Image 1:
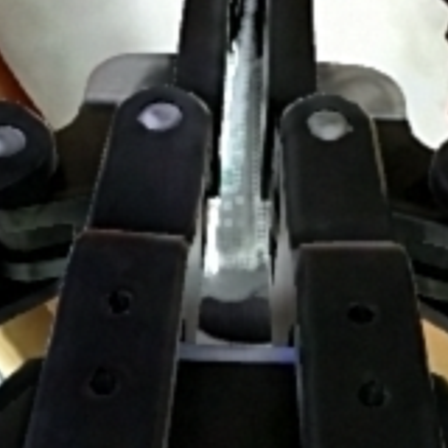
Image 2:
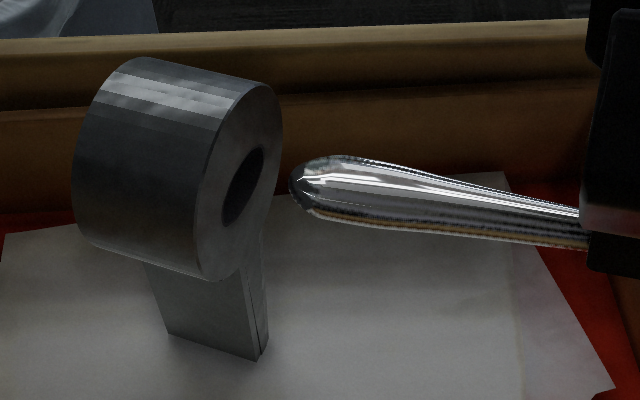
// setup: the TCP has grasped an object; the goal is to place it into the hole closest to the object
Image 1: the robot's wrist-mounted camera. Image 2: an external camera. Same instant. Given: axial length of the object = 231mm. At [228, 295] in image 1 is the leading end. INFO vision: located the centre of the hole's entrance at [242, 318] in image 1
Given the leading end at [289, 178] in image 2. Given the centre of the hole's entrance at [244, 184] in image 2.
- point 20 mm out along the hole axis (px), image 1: [246, 266]
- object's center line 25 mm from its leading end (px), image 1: [232, 229]
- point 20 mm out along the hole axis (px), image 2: [312, 202]
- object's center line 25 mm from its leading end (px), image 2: [378, 195]
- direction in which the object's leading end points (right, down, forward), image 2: [-0.93, -0.19, 0.32]
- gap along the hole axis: 12.2 mm
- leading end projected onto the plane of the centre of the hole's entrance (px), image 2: [248, 167]
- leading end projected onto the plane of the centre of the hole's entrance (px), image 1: [225, 326]

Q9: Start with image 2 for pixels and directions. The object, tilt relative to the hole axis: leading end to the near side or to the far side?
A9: far side

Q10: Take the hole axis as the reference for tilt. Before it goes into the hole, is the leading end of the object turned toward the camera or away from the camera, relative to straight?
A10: away

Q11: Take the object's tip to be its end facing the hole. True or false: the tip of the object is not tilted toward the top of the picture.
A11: True
